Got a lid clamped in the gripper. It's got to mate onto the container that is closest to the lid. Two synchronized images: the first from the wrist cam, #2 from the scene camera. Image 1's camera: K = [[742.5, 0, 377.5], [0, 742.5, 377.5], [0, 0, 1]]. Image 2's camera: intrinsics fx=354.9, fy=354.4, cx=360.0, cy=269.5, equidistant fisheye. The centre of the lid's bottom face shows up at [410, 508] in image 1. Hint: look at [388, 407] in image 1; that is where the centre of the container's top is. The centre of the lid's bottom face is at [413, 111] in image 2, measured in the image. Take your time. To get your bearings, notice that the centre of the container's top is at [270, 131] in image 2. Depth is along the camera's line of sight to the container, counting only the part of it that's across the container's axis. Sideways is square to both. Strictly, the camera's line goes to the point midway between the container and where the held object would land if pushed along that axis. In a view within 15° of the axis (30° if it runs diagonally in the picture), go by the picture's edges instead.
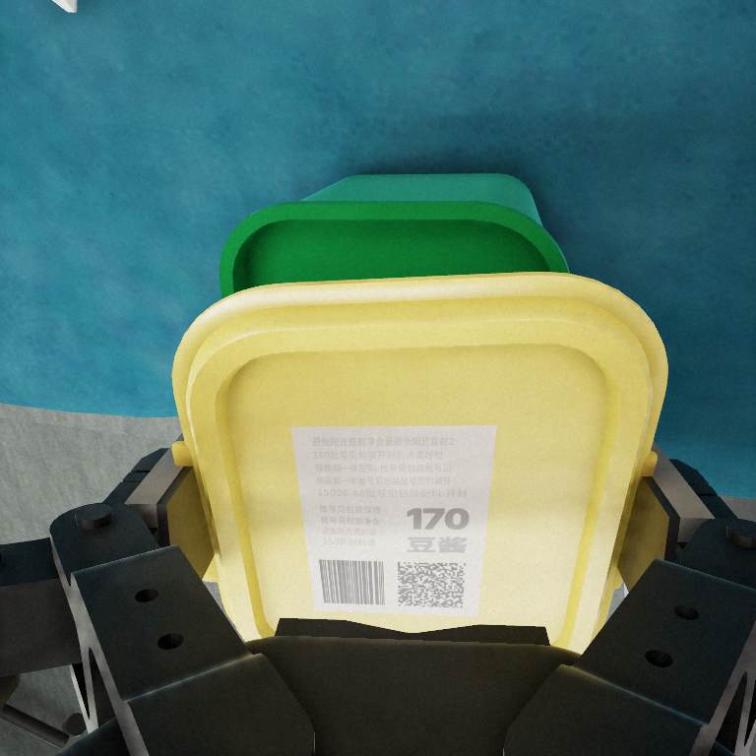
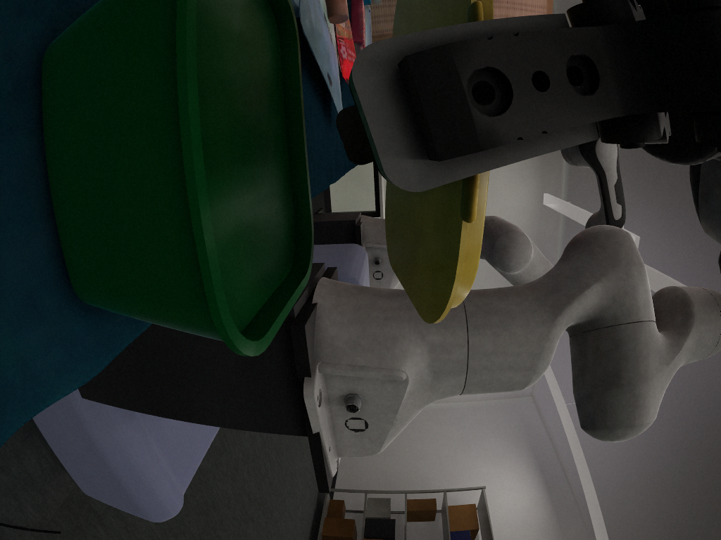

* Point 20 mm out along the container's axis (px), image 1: [366, 463]
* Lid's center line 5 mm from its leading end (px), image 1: [410, 530]
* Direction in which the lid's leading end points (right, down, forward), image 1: [0.05, -0.61, 0.79]
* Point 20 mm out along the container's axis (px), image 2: [354, 123]
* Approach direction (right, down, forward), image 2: [-0.99, 0.03, 0.10]
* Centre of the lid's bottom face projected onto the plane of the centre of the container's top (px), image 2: [283, 121]
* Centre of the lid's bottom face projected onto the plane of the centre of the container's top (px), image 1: [440, 401]

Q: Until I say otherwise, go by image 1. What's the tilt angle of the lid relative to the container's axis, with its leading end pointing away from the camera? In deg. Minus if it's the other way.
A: -3

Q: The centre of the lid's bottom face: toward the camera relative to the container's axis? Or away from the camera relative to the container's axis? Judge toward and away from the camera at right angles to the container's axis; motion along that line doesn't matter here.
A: Toward

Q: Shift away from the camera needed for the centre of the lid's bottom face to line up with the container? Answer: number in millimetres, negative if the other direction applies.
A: 5.9

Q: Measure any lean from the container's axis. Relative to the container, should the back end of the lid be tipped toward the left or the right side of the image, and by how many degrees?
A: Toward the left side, 11 degrees

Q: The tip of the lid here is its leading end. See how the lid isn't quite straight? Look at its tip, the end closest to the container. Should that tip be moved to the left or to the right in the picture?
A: Right

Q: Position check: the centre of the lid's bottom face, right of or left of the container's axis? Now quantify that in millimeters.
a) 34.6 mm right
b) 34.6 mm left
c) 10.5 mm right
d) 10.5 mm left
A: c

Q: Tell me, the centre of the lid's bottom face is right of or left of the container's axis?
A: Right
